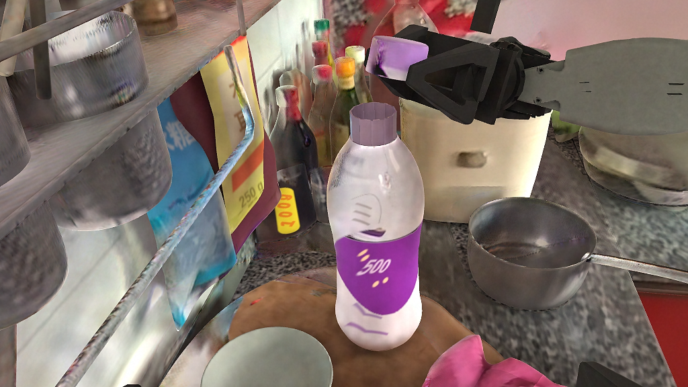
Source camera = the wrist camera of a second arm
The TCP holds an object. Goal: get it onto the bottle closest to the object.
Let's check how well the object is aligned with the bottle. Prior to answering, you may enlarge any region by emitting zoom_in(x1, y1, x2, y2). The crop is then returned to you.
zoom_in(270, 0, 460, 190)
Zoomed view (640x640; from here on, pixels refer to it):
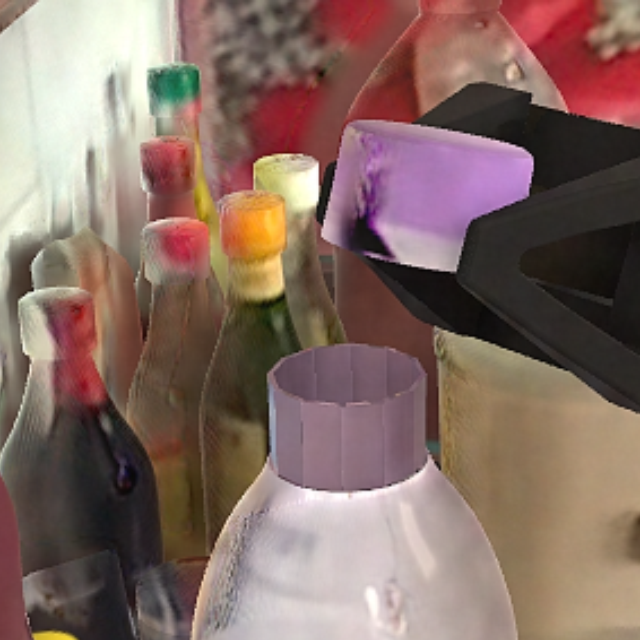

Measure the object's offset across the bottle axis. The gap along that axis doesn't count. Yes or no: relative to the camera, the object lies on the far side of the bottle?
No

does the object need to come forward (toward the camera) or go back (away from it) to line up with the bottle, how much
back, 21 mm

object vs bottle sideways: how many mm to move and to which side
19 mm, left

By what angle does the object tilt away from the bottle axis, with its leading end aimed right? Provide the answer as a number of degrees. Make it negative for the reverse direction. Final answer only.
-11

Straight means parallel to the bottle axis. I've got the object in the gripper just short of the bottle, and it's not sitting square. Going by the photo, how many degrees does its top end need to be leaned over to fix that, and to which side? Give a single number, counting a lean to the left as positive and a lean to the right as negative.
11°

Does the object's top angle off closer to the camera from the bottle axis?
no
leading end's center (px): (418, 253)
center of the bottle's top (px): (346, 373)
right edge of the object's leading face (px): (515, 270)
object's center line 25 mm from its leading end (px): (438, 149)
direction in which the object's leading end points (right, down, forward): [-0.16, 0.92, 0.37]
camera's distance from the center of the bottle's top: 48.9 cm
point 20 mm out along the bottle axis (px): (345, 303)

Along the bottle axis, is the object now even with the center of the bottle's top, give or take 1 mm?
no
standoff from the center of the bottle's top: 41 mm
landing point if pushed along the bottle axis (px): (417, 404)
